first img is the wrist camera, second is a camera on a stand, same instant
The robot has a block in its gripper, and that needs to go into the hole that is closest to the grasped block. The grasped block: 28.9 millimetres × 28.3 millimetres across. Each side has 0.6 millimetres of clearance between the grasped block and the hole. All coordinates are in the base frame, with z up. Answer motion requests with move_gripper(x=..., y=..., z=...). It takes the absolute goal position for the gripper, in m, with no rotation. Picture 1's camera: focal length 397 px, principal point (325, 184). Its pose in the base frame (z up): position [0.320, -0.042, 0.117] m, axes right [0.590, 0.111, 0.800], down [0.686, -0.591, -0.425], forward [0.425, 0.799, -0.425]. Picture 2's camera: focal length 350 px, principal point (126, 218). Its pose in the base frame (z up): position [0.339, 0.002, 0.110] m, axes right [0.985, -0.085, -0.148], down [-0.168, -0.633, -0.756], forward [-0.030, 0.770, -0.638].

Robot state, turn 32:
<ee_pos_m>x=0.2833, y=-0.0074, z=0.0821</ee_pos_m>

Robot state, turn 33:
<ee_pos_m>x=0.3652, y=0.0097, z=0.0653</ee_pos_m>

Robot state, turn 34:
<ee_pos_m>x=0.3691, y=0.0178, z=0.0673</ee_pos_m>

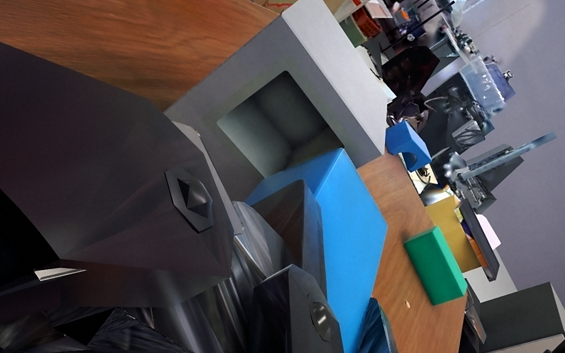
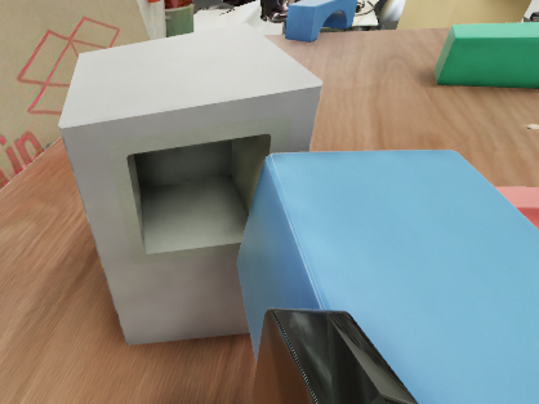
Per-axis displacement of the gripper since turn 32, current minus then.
x=0.0858, y=0.0252, z=-0.0148

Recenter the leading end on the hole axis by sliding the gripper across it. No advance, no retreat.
move_gripper(x=0.3489, y=0.0192, z=0.0615)

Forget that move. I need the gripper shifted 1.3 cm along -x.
move_gripper(x=0.3561, y=0.0178, z=0.0673)
